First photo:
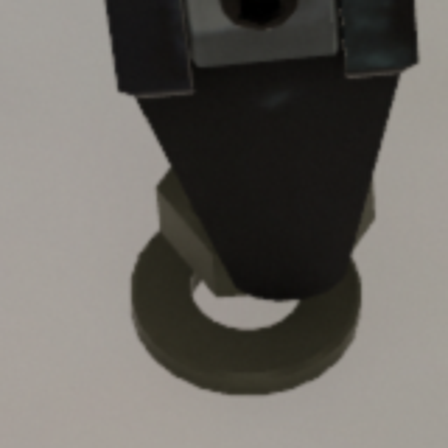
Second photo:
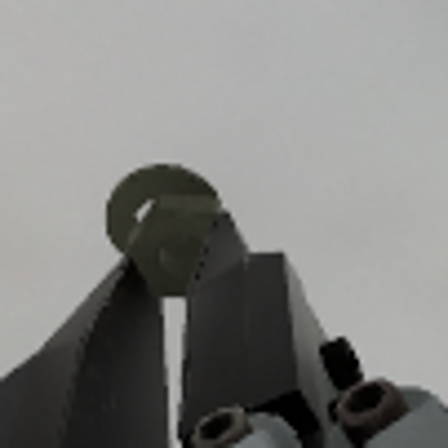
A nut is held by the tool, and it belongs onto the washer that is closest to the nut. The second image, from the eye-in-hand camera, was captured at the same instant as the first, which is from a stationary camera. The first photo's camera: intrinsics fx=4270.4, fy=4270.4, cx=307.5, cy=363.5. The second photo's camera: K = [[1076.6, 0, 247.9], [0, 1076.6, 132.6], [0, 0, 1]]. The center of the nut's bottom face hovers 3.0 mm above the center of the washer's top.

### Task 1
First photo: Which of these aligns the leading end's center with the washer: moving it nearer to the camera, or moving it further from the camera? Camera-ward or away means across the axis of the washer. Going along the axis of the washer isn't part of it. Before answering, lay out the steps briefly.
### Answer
The first photo: leading end at (268, 232), washer at (246, 285)
The second photo: leading end at (184, 236), washer at (164, 223)
Let g be the gap along the axis, d the offset away from the first photo's camera, and s the offset to the right in the first photo
s ≈ 1.5 mm
In the first photo it looks 4.1 mm out along the axis: 0.63 g + 0.77 d = 4.1
In the second photo it looks 1.7 mm out along the axis: 0.54 g - 0.39 d + 0.75 s = 1.7
Solving: g = 3.1 mm, d = 2.8 mm
So: nearer

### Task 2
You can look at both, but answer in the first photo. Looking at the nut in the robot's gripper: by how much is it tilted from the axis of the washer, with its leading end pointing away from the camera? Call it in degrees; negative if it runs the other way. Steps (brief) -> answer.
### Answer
Leading end at (268, 232)
10 mm back along its center line: (261, 140)
If it were straight, that would be at (272, 144)
The difference has a component of 4.1 px further from the camera
At about 10.24 px/mm, that's 4.1 / 10.24 = 0.4 mm
Its back end leans asin(0.4 / 10) = 2° that way, so its leading end points nearer to the camera
So: -2

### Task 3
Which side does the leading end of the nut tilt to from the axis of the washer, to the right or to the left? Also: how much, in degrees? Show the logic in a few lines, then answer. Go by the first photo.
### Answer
Leading end at (268, 232)
10 mm back along its center line: (261, 140)
If it were straight, that would be at (272, 144)
The difference has a component of 11.3 px to the left
At about 13.63 px/mm, that's 11.3 / 13.63 = 0.8 mm
Its back end leans asin(0.8 / 10) = 5° that way, so its leading end points to the right
So: 5 degrees right

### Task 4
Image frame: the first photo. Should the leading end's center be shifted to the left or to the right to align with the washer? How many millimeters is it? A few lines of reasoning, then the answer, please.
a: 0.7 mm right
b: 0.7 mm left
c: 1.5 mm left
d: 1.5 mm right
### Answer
Leading end at (268, 232), washer at (246, 285)
Gap along the axis ≈ 3.0 mm
Pushed straight on, it lands at (267, 258)
Its miss has a component of 19.6 px to the right
Scale that way ≈ 13.24 px/mm
Offset = 19.6 / 13.24 = 1.5 mm
So: c
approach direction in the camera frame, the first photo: [-0.04, 0.62, 0.78]
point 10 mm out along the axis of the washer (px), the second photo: (160, 262)
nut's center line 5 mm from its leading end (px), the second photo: (183, 253)
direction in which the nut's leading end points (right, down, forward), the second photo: [-0.03, -0.38, 0.92]
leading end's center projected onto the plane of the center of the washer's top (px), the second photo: (185, 225)
